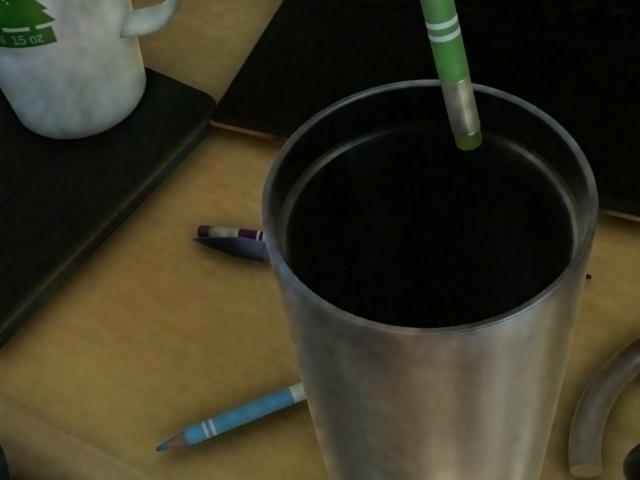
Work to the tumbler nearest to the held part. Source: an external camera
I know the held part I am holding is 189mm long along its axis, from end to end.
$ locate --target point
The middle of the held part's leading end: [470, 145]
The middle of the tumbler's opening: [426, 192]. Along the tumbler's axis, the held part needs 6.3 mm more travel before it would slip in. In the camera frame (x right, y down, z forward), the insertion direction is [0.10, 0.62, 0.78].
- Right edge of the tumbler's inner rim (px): [590, 192]
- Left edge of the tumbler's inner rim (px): [268, 193]
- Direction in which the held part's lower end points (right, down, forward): [0.28, 0.75, 0.60]
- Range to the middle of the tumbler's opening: 23.4 cm
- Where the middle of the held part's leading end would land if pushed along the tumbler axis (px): [469, 163]
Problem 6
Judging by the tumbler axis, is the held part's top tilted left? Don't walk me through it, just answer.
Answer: Yes
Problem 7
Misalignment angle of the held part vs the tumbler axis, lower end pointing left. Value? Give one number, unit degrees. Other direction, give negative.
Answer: -11.4
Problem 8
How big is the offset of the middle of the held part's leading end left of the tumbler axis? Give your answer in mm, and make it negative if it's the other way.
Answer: -10
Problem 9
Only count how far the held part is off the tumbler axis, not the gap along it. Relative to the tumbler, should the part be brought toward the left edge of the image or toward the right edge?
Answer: It should be brought toward the left edge.
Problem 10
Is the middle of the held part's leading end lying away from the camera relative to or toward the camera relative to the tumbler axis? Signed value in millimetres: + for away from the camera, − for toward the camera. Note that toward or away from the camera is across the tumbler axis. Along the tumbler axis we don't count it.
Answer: +9
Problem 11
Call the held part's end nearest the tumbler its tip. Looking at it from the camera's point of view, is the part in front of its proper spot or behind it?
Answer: behind
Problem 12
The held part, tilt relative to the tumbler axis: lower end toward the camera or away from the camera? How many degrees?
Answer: Toward, 12.1°
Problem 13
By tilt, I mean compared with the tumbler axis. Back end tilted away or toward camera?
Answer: away
